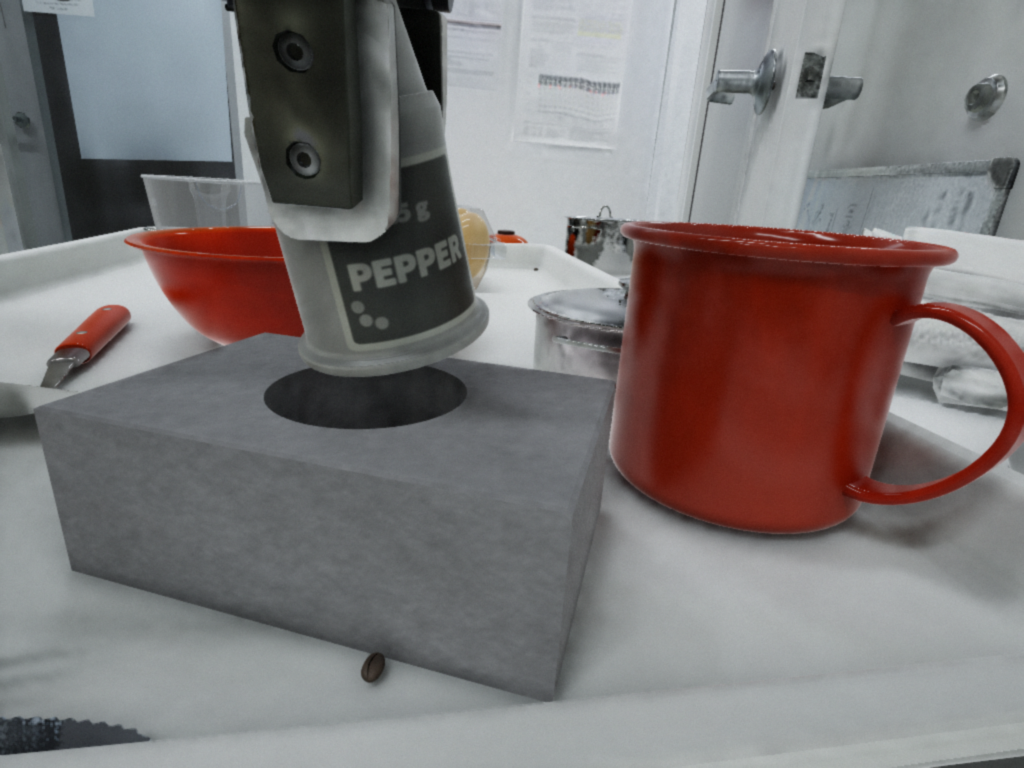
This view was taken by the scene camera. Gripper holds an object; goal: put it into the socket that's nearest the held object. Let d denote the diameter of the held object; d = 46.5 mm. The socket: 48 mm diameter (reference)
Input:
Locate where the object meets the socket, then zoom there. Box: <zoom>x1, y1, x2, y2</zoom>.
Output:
<zoom>190, 150, 580, 540</zoom>
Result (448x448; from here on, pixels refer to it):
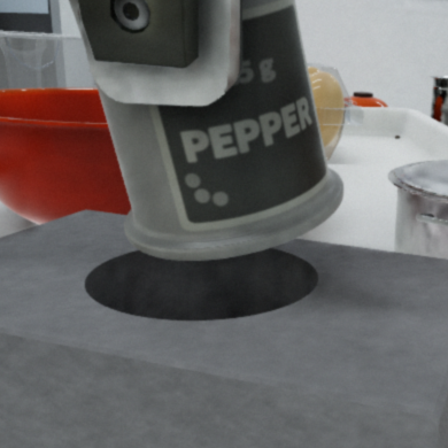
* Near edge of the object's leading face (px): (245, 257)
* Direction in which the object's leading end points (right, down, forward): [0.12, 0.86, 0.49]
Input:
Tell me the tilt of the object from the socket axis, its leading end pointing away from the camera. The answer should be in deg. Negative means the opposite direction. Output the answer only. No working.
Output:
8
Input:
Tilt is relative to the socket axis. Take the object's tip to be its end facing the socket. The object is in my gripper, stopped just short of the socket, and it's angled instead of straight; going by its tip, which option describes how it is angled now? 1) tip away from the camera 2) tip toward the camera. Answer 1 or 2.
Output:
1
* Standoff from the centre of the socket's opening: 13.6 mm
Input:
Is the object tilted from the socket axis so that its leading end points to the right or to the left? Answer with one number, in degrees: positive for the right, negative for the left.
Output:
12
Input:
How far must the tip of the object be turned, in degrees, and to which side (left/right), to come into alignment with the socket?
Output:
12 degrees, left
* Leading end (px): (238, 210)
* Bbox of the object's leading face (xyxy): [127, 169, 344, 263]
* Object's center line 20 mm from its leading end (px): (215, 119)
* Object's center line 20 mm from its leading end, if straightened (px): (237, 115)
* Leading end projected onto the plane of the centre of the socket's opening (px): (238, 269)
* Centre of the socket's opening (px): (206, 275)
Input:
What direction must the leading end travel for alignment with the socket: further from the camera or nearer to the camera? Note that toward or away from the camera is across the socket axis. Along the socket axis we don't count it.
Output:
Nearer
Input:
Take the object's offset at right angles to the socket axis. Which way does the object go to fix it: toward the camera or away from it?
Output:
Toward the camera, 3.1 mm.
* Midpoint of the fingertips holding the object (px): (212, 67)
